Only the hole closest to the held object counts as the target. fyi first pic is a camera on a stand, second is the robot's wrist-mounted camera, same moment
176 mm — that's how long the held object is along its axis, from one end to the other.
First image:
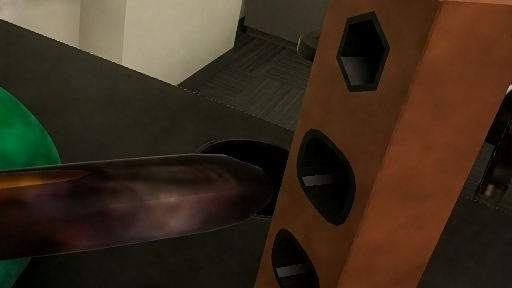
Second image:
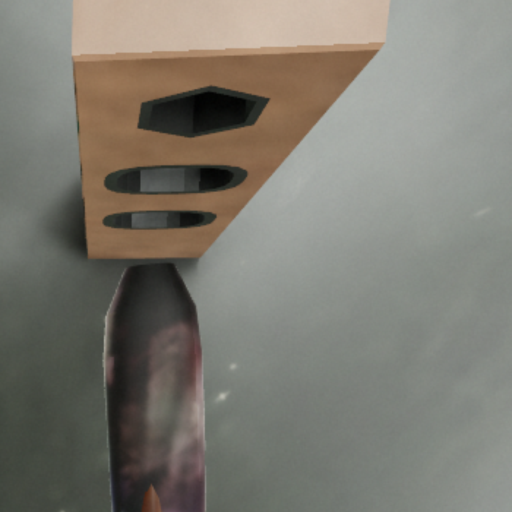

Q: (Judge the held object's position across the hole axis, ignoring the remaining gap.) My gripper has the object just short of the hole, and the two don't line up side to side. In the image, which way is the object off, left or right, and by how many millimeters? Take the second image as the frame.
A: Left, 4.1 mm
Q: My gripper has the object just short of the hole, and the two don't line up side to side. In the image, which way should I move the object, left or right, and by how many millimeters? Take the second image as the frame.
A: Right, 4.1 mm
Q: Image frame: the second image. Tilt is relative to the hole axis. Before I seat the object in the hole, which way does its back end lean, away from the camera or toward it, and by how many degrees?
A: Toward the camera, by 3 degrees.
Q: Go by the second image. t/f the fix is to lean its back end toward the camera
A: false
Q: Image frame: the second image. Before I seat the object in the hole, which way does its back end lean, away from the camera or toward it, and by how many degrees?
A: Toward the camera, by 3 degrees.
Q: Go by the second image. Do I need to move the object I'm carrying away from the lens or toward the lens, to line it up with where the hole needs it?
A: I need to move it toward the lens.
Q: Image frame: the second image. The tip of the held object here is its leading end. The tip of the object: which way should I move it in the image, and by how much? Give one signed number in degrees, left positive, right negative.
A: -3°
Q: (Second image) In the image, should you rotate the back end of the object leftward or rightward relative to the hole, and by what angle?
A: Leftward, 3°
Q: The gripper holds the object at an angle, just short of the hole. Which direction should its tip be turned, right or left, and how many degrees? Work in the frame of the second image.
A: Right, 3 degrees
